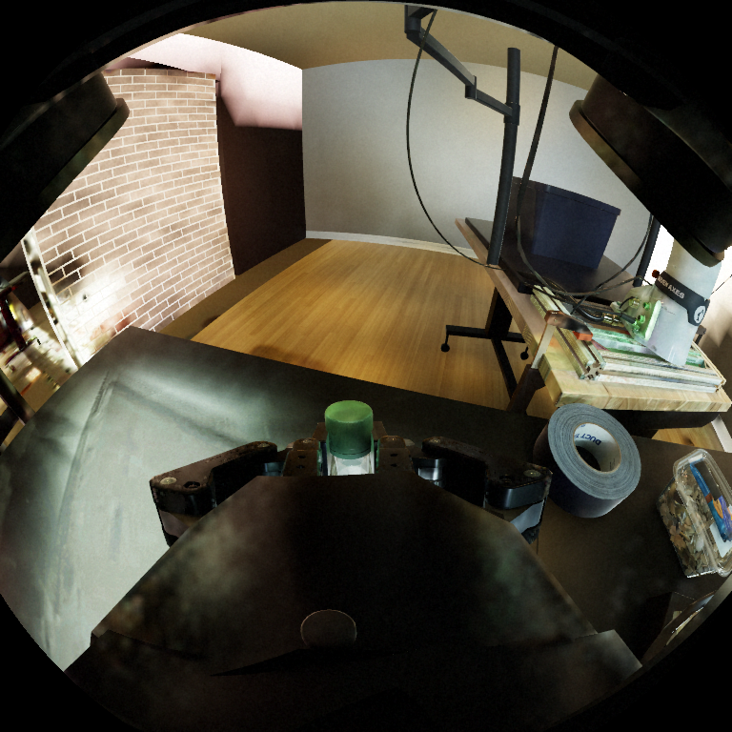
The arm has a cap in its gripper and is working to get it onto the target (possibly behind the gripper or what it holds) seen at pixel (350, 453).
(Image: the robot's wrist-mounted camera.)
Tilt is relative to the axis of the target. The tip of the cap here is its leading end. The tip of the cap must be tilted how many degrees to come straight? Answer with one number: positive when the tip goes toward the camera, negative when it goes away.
-19°
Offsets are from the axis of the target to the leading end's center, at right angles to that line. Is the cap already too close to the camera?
No
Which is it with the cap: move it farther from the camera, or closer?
Move it closer to the camera, 2 mm.
